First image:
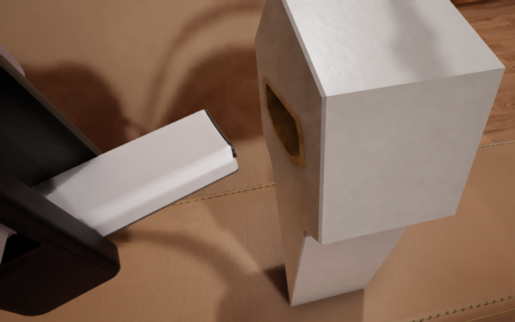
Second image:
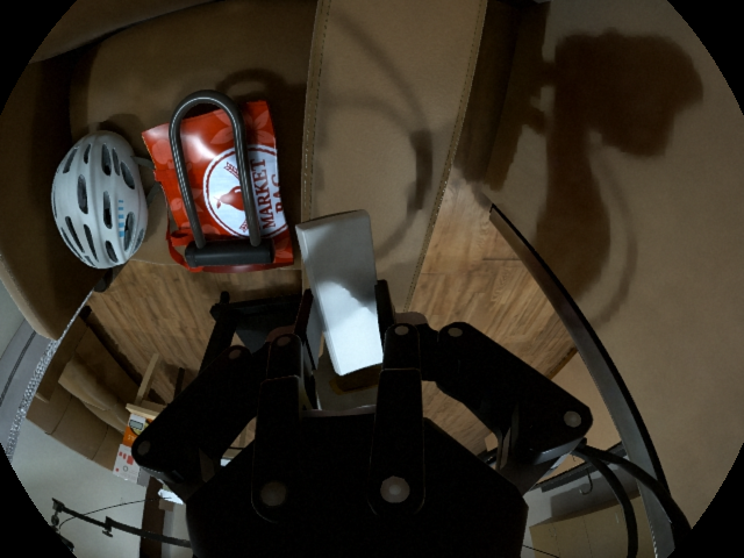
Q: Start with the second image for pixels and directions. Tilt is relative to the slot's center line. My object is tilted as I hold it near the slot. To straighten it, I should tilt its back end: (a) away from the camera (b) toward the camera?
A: b
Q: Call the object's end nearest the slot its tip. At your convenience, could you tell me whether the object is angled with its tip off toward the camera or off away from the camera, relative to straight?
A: Toward
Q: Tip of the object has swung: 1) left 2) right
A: 2
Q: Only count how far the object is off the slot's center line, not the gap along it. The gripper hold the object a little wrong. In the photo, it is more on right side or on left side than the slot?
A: Left side
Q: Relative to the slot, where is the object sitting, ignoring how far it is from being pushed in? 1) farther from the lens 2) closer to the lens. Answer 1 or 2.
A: 2
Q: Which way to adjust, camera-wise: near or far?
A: Far.
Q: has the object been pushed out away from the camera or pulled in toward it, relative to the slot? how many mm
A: pulled in toward the camera, 1.5 mm
